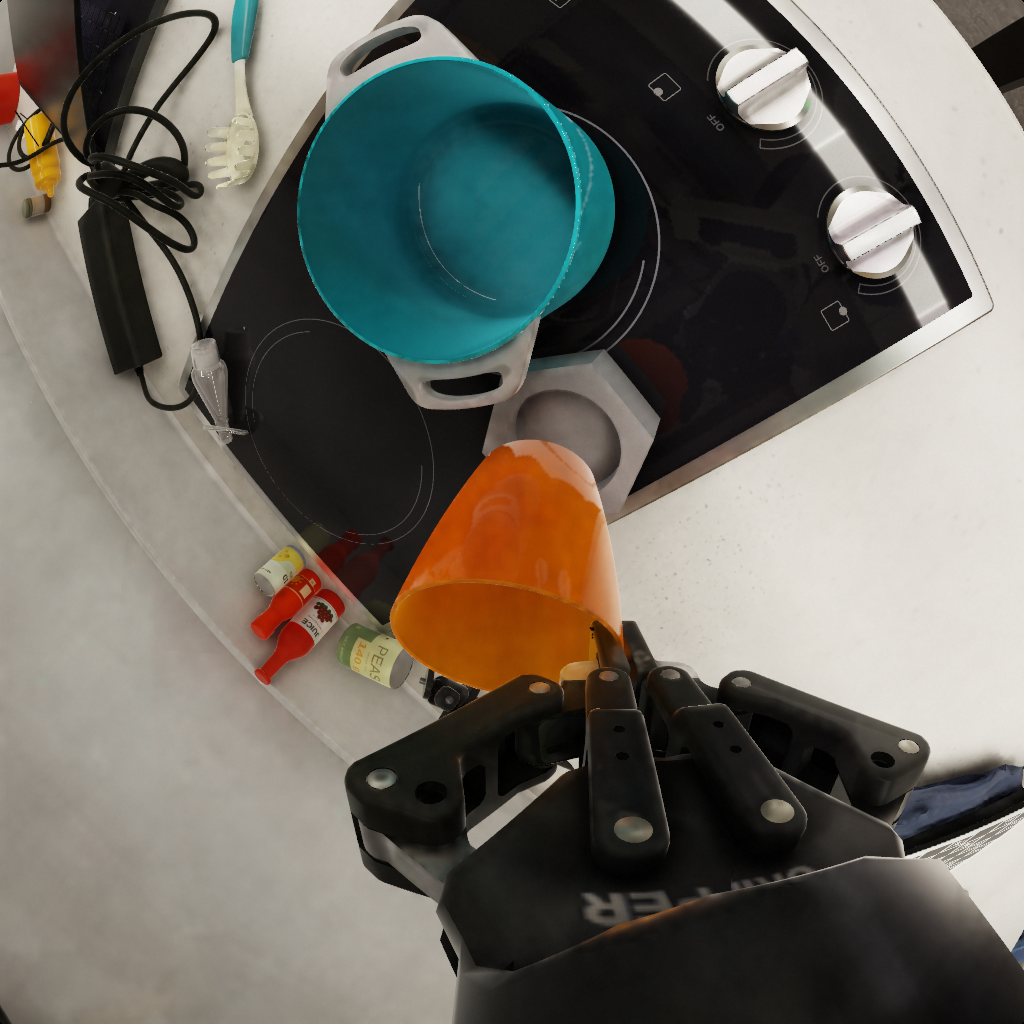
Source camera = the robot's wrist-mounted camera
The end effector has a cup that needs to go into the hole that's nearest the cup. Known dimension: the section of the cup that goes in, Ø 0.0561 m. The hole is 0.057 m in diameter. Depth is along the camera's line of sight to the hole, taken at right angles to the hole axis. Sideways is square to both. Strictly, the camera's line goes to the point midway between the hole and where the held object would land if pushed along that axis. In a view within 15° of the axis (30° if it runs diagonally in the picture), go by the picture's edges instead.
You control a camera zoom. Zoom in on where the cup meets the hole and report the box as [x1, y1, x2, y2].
[330, 240, 760, 670]
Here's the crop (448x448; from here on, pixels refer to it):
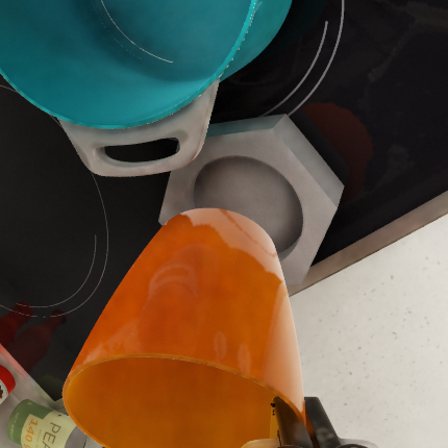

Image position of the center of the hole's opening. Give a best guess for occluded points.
(241, 215)

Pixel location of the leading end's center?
(215, 255)

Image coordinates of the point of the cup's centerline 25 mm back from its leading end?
(206, 300)

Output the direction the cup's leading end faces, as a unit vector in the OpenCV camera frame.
[0.17, -0.72, 0.67]

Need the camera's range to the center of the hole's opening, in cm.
23.8 cm

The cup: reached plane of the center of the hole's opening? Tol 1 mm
No

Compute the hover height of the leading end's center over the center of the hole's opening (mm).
32.6

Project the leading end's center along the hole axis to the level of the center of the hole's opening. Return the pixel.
(238, 221)

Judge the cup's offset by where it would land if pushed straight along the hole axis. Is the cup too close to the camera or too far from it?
Too far

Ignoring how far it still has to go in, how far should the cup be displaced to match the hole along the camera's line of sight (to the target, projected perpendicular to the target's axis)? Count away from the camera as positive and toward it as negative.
-3.8 mm

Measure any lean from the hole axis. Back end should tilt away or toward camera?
toward

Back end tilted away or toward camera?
away

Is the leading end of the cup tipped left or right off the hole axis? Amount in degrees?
16.2 deg left

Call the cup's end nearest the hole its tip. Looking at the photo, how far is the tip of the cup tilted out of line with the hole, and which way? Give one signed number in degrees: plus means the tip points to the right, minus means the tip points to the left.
-16.2°
